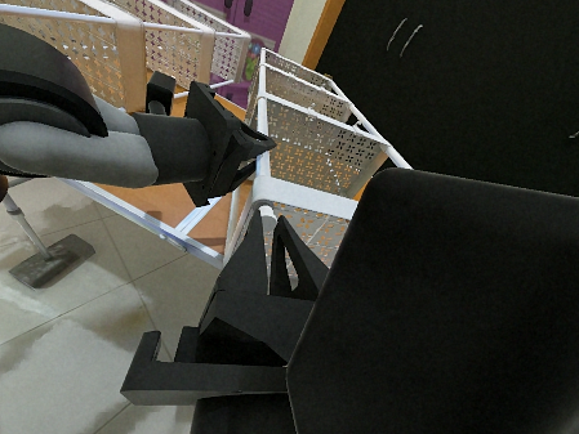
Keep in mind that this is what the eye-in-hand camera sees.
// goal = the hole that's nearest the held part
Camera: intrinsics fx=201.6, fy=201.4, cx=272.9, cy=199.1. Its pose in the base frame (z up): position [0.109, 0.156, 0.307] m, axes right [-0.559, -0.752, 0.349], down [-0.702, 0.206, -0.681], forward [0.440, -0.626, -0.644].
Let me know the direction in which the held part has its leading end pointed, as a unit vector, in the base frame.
[0.80, -0.58, -0.12]
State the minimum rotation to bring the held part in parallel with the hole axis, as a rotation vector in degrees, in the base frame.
[-4, -6, 1]
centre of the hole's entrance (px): (263, 207)
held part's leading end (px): (265, 211)
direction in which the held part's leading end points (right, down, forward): [-0.05, -0.60, 0.80]
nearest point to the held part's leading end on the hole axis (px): (263, 210)
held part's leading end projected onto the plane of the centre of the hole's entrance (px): (265, 208)
